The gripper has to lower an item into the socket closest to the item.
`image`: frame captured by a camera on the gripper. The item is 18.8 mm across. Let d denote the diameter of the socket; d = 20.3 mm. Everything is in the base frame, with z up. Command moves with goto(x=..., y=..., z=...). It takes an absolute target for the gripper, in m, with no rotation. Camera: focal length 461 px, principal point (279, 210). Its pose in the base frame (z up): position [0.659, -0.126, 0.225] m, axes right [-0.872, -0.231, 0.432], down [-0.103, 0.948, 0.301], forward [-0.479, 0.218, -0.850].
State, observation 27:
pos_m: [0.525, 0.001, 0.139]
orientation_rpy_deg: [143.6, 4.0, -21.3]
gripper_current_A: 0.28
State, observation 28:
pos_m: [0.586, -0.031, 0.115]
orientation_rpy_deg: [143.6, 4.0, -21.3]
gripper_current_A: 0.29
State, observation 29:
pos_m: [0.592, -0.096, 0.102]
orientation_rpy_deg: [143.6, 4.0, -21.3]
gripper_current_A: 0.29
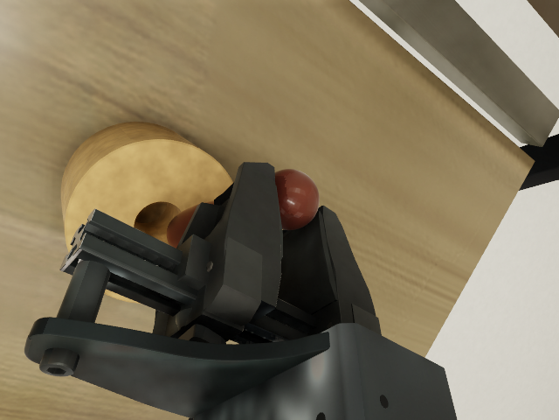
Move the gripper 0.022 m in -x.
goto(x=0.570, y=-0.096, z=0.102)
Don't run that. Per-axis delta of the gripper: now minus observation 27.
[0.067, -0.097, -0.037]
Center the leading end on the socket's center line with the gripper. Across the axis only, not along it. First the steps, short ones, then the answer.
Now at [0.592, -0.096, 0.102]
Move by [0.009, -0.001, 0.000]
x: 0.592 + 0.009 = 0.601
y: -0.096 - 0.001 = -0.097
z: 0.102 + 0.000 = 0.102
So: goto(x=0.601, y=-0.097, z=0.102)
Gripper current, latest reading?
0.29 A
